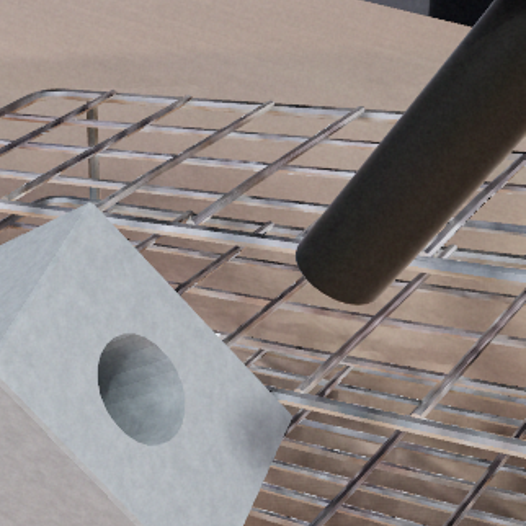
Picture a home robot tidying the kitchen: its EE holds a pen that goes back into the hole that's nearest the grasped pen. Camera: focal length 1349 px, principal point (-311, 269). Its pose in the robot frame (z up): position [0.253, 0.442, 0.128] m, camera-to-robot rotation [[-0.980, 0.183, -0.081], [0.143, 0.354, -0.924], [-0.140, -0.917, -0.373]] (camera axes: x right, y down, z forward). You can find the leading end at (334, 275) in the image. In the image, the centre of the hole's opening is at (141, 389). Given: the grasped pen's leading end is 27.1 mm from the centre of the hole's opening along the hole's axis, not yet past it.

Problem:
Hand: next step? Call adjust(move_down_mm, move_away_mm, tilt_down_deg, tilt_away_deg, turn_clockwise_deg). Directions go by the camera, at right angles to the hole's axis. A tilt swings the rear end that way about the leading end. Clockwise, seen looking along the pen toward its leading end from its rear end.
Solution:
adjust(4.5, 2.5, 26, 4, 0)

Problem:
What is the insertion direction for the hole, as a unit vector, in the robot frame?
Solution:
[0.43, -0.74, -0.52]

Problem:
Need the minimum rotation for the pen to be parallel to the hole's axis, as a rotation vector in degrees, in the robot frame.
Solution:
[-23, -13, 0]

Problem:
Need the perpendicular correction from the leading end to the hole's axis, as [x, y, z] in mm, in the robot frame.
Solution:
[-2.8, 1.4, -4.2]

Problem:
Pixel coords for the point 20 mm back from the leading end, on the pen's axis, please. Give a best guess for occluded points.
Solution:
(481, 98)

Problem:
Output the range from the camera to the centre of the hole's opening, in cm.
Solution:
14.7 cm

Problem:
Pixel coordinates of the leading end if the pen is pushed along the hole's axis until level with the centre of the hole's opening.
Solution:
(109, 352)
